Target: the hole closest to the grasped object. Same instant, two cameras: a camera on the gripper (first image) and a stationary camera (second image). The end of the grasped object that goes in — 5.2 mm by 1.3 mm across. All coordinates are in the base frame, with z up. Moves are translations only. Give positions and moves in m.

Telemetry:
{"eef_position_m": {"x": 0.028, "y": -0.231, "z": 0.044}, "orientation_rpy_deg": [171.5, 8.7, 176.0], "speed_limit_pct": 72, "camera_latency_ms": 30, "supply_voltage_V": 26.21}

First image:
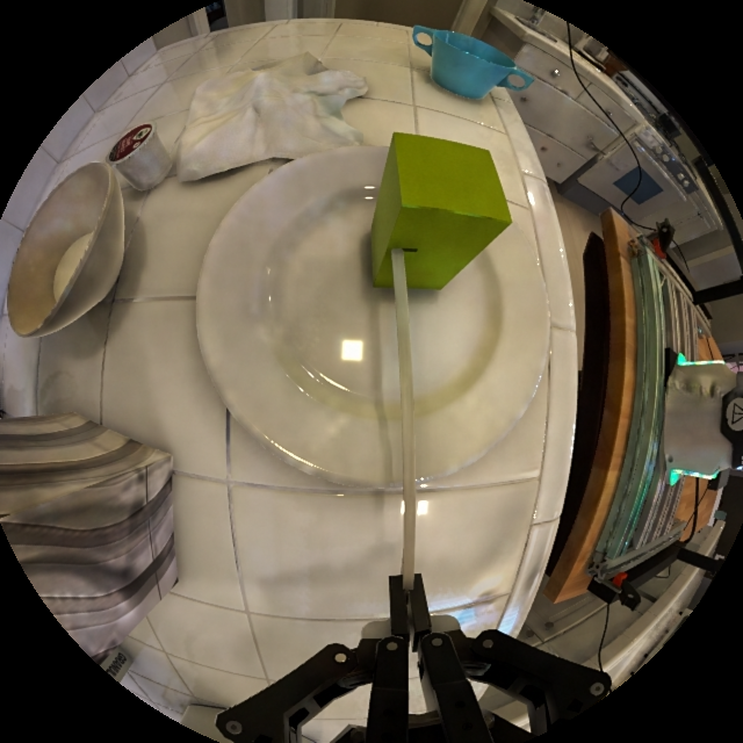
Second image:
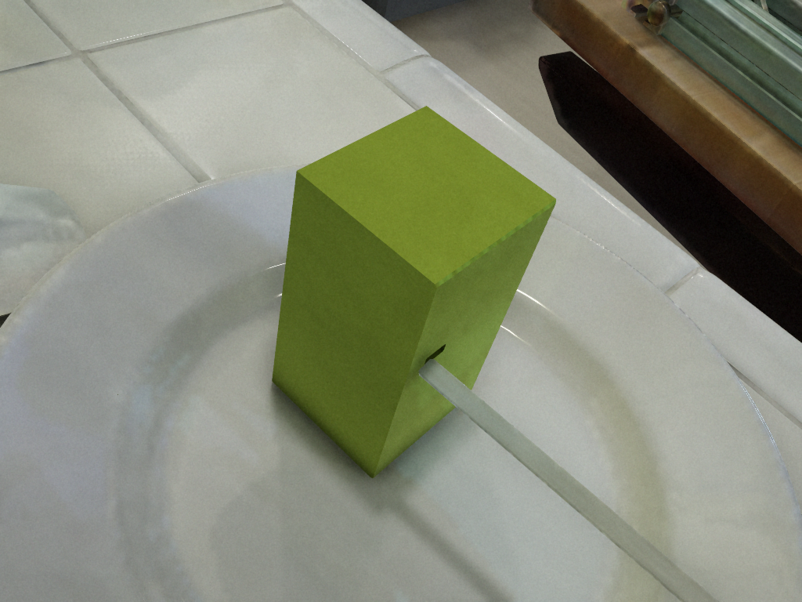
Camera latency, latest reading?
30 ms
